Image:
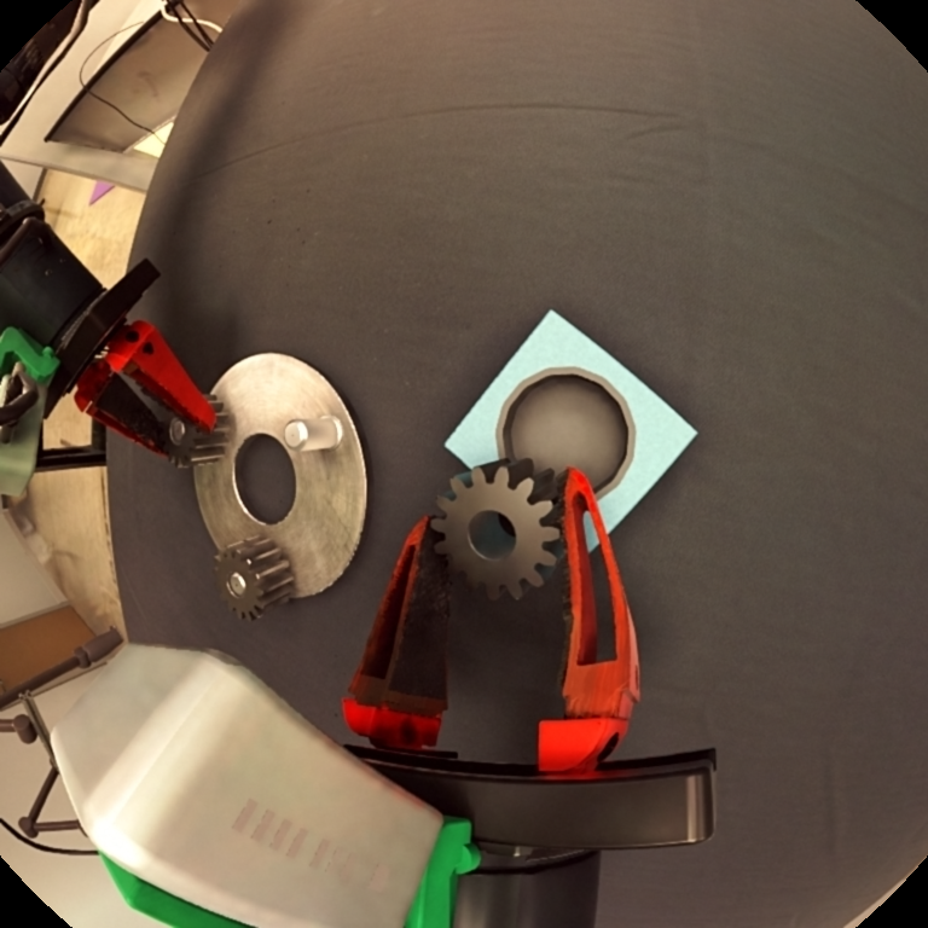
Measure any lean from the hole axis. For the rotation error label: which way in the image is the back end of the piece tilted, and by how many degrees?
Left, 8°
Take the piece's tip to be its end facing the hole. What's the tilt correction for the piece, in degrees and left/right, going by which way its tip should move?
8° left
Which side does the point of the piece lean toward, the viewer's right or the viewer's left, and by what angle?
The viewer's right, 8°
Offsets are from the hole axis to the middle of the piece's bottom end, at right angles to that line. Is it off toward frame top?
No
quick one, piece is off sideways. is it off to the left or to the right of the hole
to the left
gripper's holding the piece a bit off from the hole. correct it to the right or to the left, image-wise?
to the right
